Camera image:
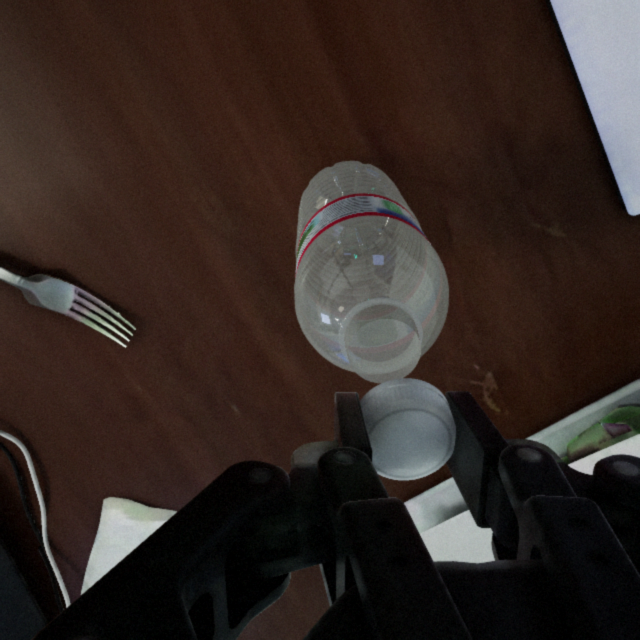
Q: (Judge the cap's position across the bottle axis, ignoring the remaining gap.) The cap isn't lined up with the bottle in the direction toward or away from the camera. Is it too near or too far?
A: Too far
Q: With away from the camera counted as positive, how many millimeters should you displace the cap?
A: -8 mm
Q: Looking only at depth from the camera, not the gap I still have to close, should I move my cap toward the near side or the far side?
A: Toward the near side.
